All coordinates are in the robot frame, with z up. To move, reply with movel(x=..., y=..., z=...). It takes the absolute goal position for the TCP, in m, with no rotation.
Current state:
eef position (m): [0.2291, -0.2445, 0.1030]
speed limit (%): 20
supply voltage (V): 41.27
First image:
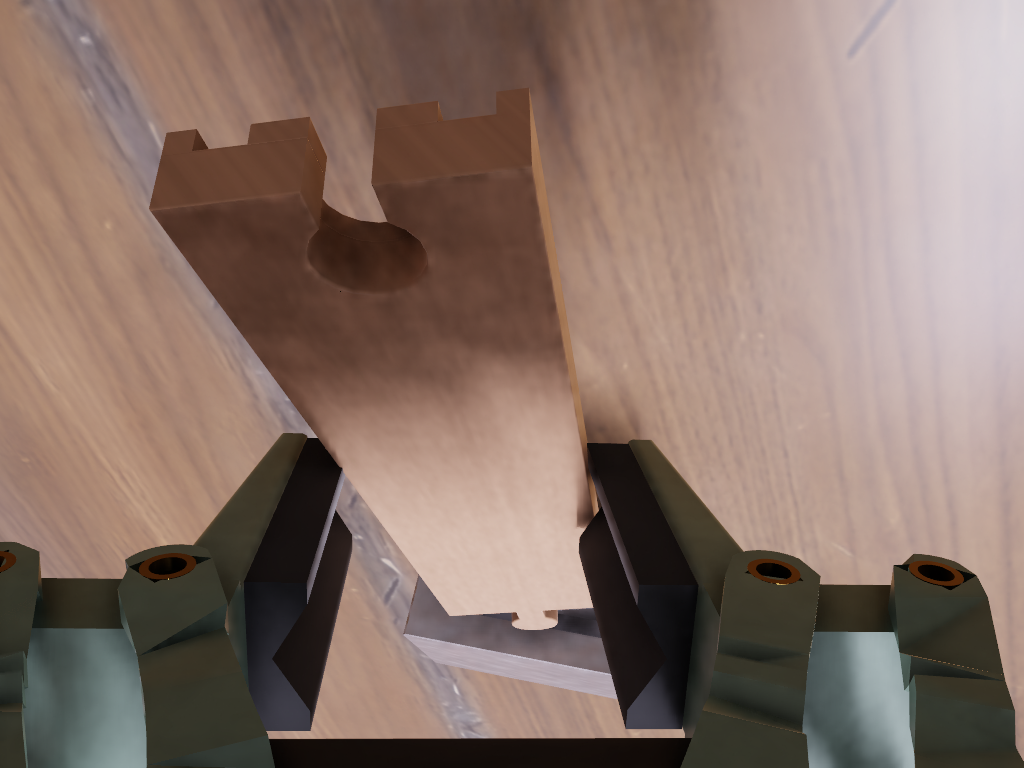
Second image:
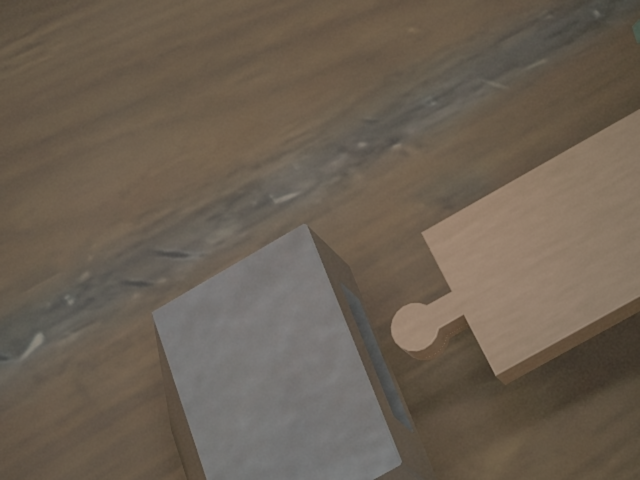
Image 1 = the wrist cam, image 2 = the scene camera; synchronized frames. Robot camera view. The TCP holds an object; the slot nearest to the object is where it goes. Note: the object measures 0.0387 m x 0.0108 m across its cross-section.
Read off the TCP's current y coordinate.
-0.2445 m
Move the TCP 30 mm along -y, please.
movel(x=0.2291, y=-0.2745, z=0.1030)
